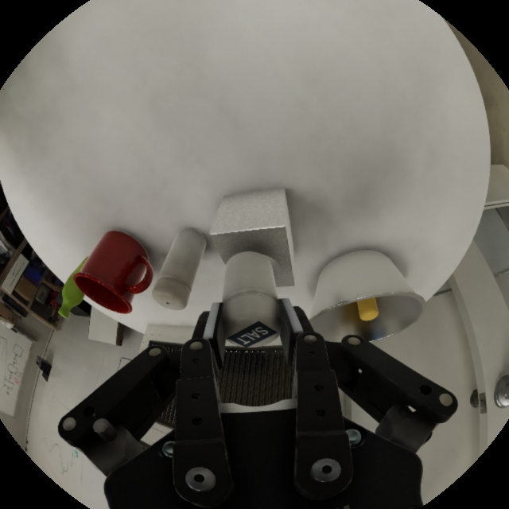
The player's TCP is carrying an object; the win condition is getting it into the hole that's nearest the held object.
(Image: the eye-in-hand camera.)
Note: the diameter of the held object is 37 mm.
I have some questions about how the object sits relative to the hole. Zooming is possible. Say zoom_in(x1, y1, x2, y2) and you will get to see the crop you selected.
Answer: zoom_in(110, 200, 330, 420)
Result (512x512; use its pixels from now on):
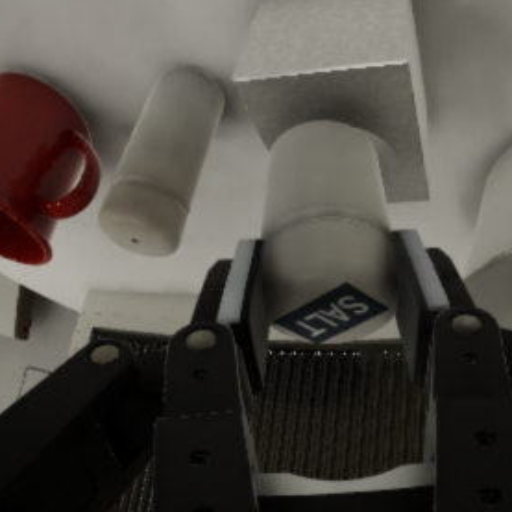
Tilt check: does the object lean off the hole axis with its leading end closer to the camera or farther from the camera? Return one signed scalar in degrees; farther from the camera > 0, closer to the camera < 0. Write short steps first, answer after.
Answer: If it were straight, the object would be seen about 53° from end-on
It's seen about 39° from end-on
Its back end leans 53 - 39 = 14° closer to the camera, so its leading end points farther from the camera
=> +14
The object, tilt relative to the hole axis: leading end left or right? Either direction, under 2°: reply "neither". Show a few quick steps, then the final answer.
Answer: Leading end at x=322, y=162
50 mm back along its center line: x=328, y=283
If it were straight, that would be at x=302, y=302
The difference has a component of 23.8 px right
At about 3.71 px/mm, that's 23.8 / 3.71 = 6.4 mm
Its back end leans asin(6.4 / 50) = 7° that way, so its leading end points left
=> left
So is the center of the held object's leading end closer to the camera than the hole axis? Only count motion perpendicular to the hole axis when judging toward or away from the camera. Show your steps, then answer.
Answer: Leading end at x=322, y=162, hole at x=343, y=160
Gap along the axis ≈ 13.3 mm
Pushed straight in, it lands at x=326, y=132
Its miss has a component of 25.2 px closer to the camera
Scale that way ≈ 1.72 px/mm
Offset = 25.2 / 1.72 = 14.7 mm
=> yes
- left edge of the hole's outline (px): x=292, y=153
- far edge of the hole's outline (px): x=339, y=188
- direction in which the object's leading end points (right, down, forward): [-0.05, -0.58, 0.81]
